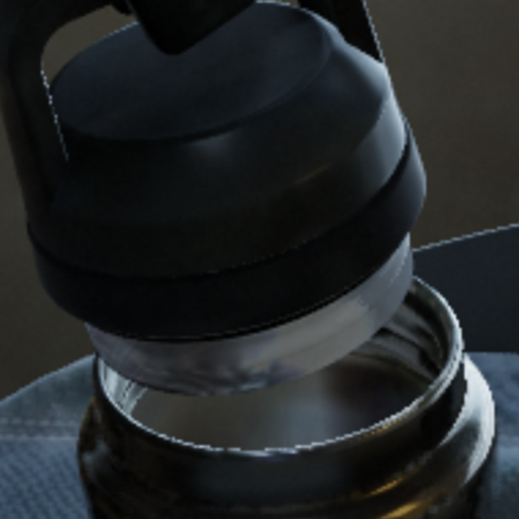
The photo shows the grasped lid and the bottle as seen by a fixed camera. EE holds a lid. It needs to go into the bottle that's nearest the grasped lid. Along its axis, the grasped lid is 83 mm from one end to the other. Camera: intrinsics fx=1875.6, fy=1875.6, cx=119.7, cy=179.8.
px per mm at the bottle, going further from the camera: 2.7

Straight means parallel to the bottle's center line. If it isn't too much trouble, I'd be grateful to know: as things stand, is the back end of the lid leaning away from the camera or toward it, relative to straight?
Toward

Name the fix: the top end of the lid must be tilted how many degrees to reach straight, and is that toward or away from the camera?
2 degrees away from the camera

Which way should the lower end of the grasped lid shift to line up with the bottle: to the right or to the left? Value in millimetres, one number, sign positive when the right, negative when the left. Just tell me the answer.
3.9

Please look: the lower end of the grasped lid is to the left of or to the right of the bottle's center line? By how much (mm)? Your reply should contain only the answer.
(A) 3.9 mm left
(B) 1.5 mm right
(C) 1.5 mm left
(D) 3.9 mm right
A
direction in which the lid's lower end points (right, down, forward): [0.26, 0.84, 0.48]

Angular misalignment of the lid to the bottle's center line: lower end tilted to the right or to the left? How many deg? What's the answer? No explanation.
7 deg right

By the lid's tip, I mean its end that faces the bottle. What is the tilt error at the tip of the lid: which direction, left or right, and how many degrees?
Right, 7°
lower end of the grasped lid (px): (249, 290)

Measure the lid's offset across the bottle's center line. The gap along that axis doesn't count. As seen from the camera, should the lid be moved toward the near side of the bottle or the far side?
near

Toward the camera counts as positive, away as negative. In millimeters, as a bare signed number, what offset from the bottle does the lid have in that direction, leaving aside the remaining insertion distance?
-11.7
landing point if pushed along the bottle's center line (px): (252, 315)
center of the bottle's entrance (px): (274, 343)
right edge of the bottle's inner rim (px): (451, 323)
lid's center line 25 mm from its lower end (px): (220, 188)
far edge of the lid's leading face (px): (238, 206)
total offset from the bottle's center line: 12.3 mm
